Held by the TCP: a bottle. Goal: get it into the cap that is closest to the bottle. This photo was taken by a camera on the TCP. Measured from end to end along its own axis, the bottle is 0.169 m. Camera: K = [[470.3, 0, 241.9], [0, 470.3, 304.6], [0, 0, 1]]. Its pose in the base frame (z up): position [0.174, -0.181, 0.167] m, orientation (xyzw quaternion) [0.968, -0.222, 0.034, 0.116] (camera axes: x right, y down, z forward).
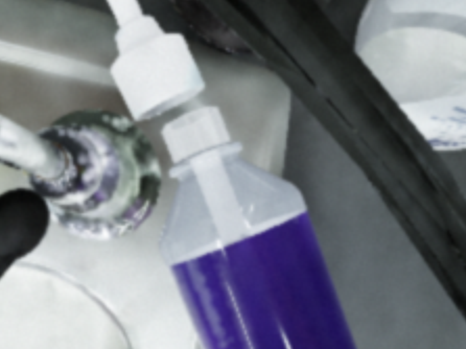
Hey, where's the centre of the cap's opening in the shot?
[169, 103]
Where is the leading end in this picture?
[189, 119]
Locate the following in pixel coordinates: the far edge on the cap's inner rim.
[171, 107]
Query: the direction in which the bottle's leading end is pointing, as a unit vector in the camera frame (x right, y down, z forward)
[-0.37, -0.91, -0.19]
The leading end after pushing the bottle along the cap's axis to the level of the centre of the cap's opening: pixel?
[178, 96]
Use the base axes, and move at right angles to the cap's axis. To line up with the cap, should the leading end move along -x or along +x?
-x
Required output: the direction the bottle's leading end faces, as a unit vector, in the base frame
[0.06, 1.00, -0.05]
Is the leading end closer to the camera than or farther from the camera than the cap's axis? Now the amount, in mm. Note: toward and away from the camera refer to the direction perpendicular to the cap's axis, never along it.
Unclear from this view: probably between 9.0 mm closer and 11.0 mm farther. A closer look or another angle would help.
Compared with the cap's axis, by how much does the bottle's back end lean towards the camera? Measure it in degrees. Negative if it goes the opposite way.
+6
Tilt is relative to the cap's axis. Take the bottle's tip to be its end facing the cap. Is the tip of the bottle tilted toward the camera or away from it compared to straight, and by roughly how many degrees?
Away from the camera, 6°
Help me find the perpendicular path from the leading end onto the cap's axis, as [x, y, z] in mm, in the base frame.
[-3.0, 0.3, -5.7]
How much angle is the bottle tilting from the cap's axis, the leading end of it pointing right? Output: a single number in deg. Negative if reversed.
+3
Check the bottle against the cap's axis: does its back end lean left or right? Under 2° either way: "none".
left
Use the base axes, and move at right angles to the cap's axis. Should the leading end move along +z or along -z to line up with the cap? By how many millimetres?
Unclear from this view: probably between 10.0 mm -z and 8.0 mm +z. A closer look or another angle would help.
